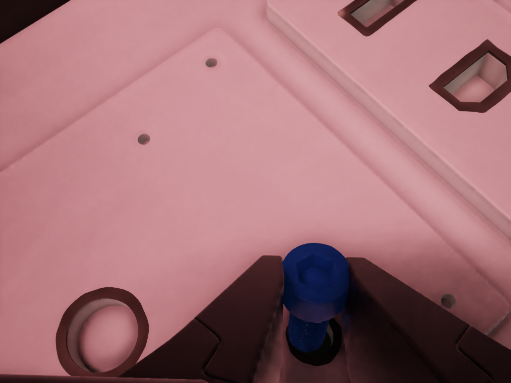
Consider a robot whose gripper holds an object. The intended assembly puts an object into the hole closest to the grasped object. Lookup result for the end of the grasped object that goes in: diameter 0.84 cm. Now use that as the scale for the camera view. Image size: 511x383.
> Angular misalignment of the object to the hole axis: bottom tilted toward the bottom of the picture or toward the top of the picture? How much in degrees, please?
Down, 13 degrees
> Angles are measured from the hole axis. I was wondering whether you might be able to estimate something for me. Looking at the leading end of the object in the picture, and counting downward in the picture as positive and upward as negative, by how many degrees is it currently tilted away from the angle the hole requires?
+13°
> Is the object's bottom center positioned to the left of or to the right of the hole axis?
Left
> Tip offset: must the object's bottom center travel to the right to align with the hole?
Yes
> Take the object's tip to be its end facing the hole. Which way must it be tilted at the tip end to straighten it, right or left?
right
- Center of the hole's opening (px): [313, 336]
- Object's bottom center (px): [305, 334]
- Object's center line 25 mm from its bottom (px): [315, 280]
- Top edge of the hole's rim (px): [313, 316]
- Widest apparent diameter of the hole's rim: 40 px
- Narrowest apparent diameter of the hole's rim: 38 px
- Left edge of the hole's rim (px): [294, 336]
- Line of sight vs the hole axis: 10 degrees
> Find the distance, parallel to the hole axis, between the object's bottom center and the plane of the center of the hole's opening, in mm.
Unclear from nearly end-on: probably 0 to 7 mm. A look from the side would settle it.
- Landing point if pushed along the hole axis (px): [305, 336]
